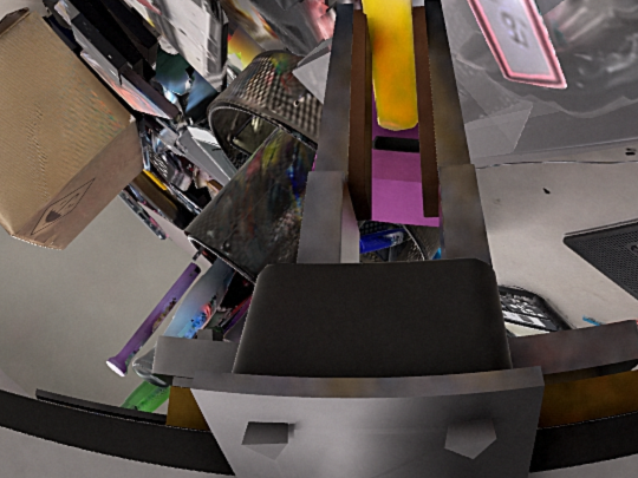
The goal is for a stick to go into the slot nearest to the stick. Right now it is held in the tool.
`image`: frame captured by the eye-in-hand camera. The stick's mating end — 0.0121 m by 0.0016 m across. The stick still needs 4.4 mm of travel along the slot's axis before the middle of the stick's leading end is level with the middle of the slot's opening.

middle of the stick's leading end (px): (399, 129)
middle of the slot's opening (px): (400, 144)
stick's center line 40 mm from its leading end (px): (388, 35)
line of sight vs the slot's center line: 32 degrees
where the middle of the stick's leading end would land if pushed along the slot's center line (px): (400, 137)
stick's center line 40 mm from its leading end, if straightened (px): (387, 37)
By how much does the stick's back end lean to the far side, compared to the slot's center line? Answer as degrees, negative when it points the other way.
1
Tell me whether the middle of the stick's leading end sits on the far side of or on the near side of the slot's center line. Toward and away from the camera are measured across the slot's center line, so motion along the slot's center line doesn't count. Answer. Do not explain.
far side
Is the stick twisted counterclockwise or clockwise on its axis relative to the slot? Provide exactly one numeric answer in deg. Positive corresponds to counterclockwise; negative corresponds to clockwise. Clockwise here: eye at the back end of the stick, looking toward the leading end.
8
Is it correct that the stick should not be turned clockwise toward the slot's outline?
No
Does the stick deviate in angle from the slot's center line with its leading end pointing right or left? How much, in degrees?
left, 1 degree
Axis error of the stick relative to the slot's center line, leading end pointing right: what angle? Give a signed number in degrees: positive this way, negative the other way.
-1
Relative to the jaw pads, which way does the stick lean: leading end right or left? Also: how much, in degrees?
0 degrees
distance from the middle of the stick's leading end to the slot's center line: 2.4 mm
